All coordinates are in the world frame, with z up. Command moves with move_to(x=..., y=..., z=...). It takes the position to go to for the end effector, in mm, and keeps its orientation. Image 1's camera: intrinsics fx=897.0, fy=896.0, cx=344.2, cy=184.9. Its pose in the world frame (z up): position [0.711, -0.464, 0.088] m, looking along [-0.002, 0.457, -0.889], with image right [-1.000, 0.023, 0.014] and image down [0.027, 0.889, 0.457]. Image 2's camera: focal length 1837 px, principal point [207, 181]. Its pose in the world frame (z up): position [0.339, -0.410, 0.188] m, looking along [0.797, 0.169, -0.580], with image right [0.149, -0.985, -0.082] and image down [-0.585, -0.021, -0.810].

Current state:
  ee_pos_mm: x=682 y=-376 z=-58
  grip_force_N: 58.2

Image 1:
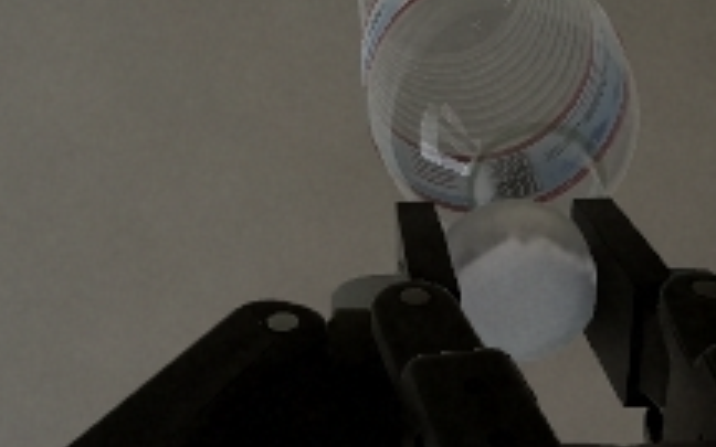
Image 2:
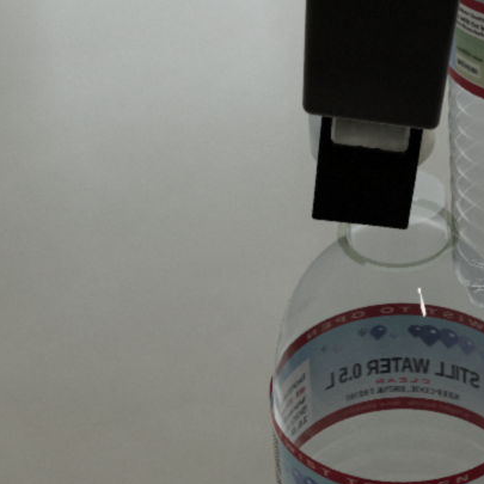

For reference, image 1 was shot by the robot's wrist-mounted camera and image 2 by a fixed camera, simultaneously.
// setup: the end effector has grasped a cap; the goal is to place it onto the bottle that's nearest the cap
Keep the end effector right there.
move_to(x=682, y=-376, z=-58)

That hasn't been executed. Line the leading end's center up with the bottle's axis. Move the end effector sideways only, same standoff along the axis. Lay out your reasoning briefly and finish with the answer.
Now at x=682 y=-376 z=-58
Move by x=-8 y=-6 z=0
x: 682 - 8 = 674
y: -376 - 6 = -382
z: -58 + 0 = -58
So: move_to(x=674, y=-382, z=-58)
